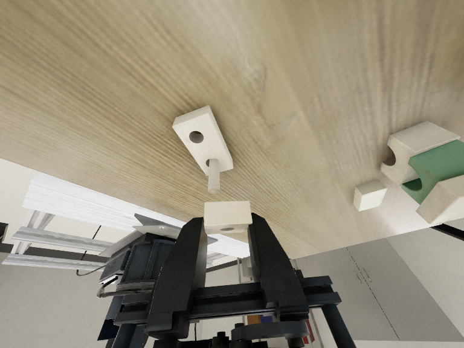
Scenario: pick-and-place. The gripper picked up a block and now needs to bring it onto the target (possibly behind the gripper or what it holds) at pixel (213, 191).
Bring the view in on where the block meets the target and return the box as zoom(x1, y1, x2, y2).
zoom(170, 140, 270, 240)
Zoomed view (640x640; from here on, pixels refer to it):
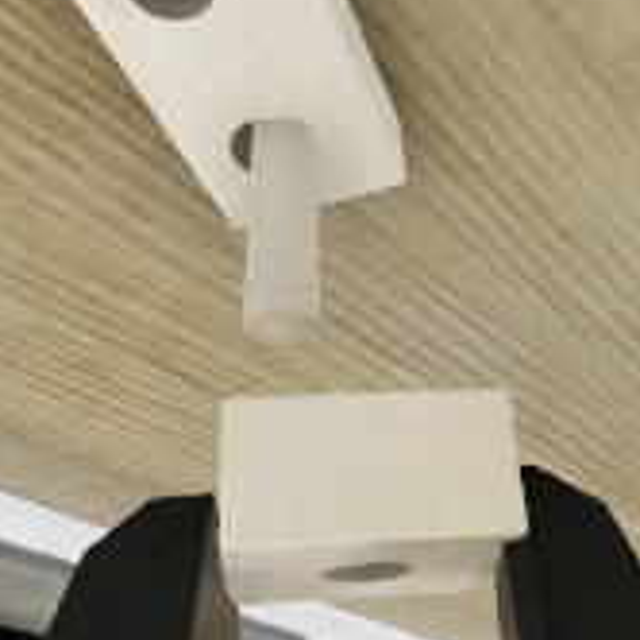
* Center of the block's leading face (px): x=357, y=436
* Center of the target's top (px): x=281, y=327
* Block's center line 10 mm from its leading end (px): x=363, y=525
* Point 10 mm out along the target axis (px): x=280, y=398
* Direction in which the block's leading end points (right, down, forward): [-0.08, -0.85, 0.53]
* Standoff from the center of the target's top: 13.4 mm
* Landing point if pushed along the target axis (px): x=352, y=341
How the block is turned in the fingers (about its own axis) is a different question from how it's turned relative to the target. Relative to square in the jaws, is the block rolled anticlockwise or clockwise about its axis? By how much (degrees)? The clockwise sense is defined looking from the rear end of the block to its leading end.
9° clockwise
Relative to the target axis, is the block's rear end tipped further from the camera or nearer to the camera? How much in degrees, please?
11° further
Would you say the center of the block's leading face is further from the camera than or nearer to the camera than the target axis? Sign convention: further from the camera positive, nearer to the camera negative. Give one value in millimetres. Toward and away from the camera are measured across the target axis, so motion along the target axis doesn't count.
+3.4
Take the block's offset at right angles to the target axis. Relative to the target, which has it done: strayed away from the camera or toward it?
away
